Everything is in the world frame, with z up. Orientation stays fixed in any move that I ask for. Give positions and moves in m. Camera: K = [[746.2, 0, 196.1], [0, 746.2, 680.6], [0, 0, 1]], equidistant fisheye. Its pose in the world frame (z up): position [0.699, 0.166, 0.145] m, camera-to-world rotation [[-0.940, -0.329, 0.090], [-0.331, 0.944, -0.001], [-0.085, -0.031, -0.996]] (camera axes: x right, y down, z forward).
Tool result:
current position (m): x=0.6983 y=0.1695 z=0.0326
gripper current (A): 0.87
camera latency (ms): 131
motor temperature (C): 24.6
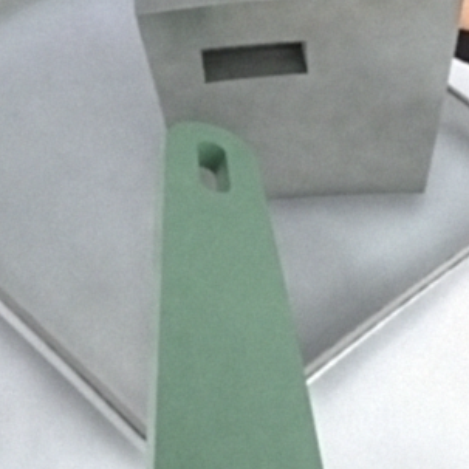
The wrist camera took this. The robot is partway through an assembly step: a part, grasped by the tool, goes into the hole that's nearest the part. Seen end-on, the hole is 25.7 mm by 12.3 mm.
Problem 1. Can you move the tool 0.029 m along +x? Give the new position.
x=0.7273 y=0.1695 z=0.0326
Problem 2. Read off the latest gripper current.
0.87 A
